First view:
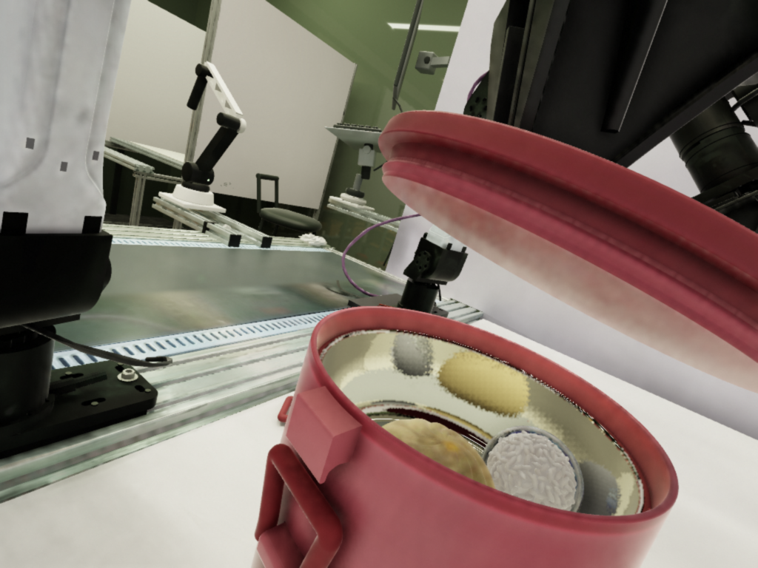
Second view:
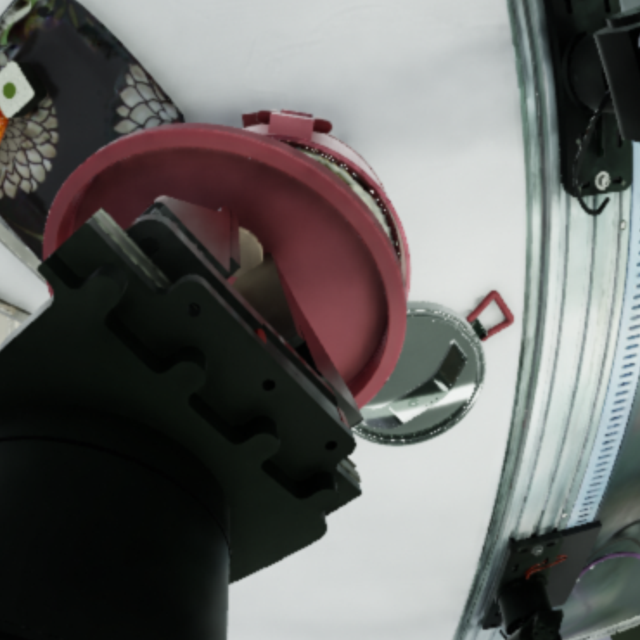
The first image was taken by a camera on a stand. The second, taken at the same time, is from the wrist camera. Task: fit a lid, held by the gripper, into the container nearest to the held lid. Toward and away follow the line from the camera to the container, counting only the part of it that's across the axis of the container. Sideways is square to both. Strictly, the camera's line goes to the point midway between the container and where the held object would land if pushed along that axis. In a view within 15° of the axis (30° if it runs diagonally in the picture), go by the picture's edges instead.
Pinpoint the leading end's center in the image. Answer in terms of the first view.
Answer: (546, 278)
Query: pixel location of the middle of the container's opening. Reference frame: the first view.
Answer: (480, 375)
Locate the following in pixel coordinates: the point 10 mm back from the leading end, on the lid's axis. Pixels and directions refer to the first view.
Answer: (562, 253)
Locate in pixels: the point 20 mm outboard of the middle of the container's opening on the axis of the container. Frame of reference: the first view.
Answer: (497, 332)
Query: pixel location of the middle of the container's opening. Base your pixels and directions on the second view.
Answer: (265, 281)
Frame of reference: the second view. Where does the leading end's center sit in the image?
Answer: (219, 293)
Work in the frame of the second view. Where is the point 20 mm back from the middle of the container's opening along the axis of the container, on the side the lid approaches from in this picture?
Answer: (260, 297)
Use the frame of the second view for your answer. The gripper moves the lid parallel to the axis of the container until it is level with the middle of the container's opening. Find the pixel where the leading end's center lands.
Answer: (238, 255)
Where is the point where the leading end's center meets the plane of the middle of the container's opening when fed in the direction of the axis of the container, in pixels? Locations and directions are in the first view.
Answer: (496, 399)
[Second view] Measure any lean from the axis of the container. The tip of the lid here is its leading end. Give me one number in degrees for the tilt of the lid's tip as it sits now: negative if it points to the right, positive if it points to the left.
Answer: -1.9°
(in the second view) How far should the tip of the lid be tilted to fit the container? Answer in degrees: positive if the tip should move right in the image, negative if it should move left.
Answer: -1.9°
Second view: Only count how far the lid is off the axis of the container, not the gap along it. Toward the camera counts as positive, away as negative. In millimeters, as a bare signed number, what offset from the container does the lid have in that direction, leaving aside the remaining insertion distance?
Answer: 7.5
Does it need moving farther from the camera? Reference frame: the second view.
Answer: Yes.
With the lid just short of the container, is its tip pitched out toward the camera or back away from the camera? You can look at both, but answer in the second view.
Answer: Out toward the camera
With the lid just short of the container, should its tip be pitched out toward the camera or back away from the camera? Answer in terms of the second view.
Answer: Back away from the camera
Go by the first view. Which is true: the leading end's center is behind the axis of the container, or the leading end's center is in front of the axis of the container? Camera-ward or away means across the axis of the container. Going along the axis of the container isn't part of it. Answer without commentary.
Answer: In front
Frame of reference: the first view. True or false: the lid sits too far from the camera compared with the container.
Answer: False
